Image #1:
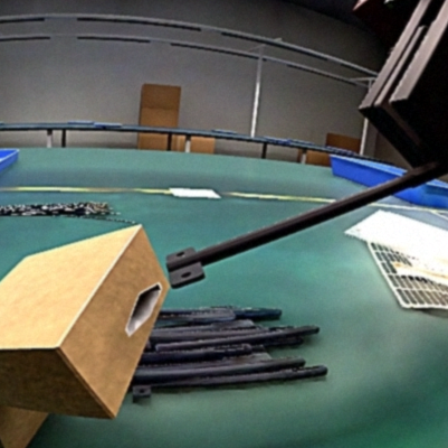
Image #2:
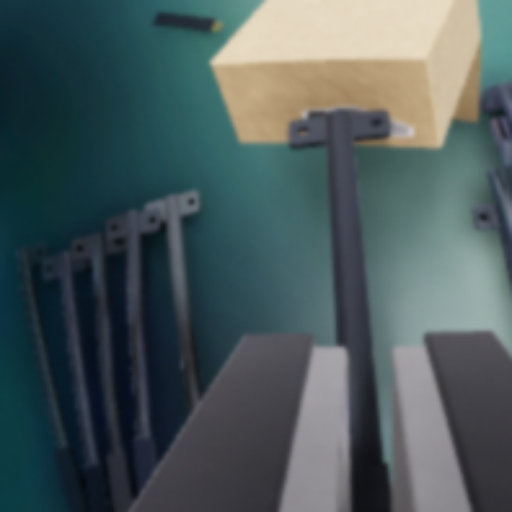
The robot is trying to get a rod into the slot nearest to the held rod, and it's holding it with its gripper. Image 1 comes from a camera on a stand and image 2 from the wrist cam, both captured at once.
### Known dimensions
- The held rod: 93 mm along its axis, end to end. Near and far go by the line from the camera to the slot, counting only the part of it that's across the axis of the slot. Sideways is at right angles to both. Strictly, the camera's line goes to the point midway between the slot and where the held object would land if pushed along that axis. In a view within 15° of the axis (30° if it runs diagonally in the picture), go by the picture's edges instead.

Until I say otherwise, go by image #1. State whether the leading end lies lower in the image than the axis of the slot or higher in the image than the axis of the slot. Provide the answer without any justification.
Higher
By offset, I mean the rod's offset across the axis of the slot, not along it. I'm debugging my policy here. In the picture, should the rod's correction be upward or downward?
Downward
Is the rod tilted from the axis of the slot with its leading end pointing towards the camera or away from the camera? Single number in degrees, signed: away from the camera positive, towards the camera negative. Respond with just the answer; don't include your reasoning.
-19.4
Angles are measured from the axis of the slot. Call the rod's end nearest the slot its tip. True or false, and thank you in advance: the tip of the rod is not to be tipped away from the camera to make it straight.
False
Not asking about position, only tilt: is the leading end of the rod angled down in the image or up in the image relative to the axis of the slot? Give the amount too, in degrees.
8.7° down
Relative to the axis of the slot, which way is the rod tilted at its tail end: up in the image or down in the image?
Up
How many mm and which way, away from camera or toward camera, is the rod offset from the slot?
3 mm toward the camera.
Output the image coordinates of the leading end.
(167, 270)
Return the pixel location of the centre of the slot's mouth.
(144, 304)
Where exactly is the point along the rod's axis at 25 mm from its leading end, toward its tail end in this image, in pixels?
(270, 233)
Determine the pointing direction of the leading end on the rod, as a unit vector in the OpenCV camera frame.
[-0.94, 0.33, -0.02]
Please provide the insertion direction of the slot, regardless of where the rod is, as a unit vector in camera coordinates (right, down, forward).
[-0.92, 0.22, 0.33]
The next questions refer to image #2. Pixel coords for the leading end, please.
(338, 115)
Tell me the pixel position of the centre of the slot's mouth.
(356, 120)
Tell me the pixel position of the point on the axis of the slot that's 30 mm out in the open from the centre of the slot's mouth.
(302, 223)
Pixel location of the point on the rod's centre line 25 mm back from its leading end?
(344, 209)
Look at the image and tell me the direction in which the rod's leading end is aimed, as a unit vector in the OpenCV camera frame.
[-0.07, -0.78, 0.62]
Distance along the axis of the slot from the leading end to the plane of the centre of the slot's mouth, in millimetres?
9 mm
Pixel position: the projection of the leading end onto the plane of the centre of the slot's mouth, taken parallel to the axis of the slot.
(353, 88)
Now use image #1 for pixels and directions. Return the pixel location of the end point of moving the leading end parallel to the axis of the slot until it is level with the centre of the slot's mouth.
(133, 277)
